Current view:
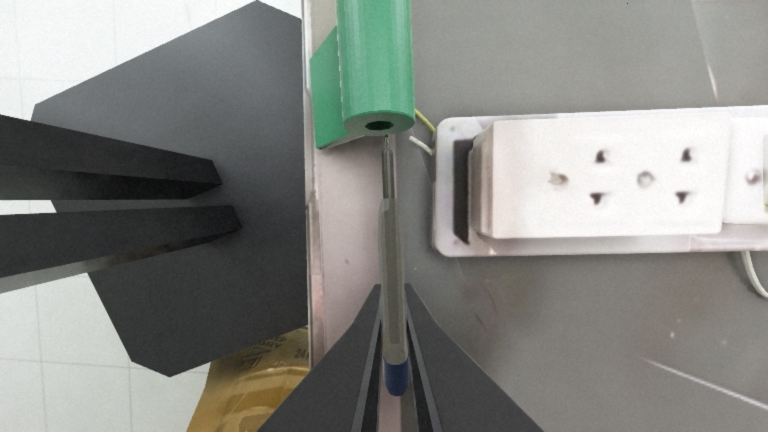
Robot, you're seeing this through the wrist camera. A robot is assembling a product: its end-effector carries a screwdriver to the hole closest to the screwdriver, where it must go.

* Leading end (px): [386, 132]
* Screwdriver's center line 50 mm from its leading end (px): [390, 240]
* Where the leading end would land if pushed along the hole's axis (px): [386, 127]
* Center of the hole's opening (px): [379, 125]

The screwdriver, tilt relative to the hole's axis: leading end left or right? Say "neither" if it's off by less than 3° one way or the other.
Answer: neither
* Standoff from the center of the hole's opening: 2.1 mm

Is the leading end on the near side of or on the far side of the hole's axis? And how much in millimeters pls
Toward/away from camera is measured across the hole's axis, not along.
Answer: Far side, 3.4 mm

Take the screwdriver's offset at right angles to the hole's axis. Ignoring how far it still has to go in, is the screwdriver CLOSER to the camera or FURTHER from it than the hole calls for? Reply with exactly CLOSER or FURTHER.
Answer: FURTHER
